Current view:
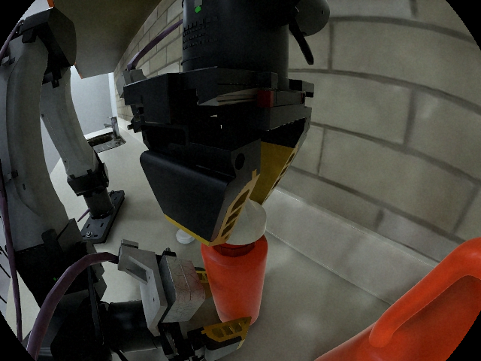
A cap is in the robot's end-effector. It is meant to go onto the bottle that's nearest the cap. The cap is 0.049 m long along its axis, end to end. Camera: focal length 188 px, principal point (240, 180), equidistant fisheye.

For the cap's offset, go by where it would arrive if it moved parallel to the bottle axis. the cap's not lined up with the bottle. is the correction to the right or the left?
to the left

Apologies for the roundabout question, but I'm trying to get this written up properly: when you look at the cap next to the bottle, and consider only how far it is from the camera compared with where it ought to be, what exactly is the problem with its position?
It's too far from the camera

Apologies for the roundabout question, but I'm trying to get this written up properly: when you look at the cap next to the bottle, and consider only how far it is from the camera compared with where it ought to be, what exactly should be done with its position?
Move it closer to the camera
